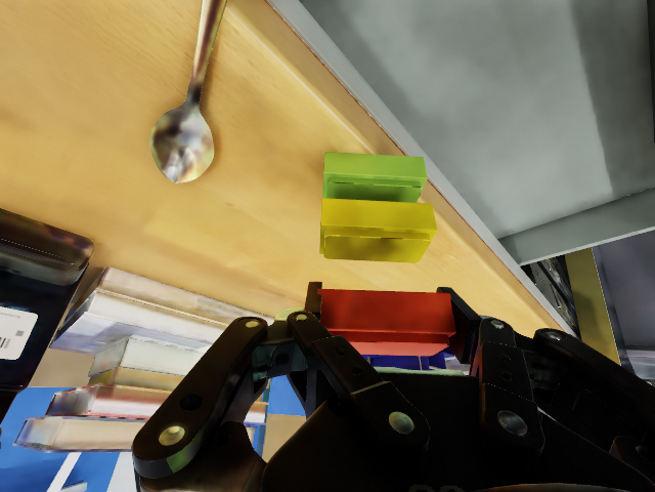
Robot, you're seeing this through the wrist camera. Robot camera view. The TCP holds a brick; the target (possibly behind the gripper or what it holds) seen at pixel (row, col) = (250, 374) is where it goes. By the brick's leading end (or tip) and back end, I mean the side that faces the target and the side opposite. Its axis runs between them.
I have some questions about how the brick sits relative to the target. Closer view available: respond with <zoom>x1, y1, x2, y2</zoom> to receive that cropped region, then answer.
<zoom>260, 230, 450, 420</zoom>
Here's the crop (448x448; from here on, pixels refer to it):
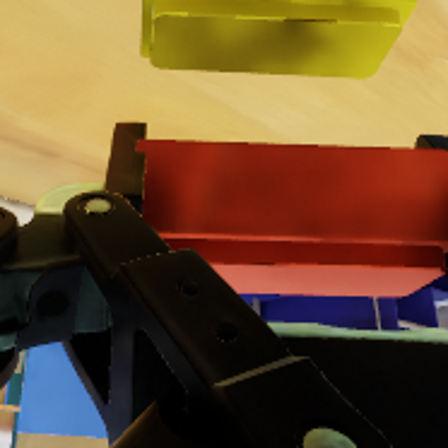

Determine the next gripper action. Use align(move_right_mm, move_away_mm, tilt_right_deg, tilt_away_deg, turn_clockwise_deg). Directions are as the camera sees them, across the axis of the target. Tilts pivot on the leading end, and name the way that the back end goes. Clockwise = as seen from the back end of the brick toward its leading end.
align(-0.3, 0.1, -1, -1, 0)

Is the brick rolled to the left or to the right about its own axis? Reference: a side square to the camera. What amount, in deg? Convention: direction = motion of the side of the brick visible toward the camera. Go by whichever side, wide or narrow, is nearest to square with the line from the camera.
right, 12°

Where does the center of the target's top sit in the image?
(270, 48)

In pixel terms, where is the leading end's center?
(278, 170)

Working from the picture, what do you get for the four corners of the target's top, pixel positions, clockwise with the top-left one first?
(152, 12), (407, 25), (373, 80), (148, 69)

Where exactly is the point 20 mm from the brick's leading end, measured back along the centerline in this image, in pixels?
(285, 262)

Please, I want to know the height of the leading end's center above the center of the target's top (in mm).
31.5 mm

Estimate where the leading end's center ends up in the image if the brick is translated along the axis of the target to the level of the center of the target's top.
(271, 48)

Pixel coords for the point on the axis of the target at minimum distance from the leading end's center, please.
(277, 170)
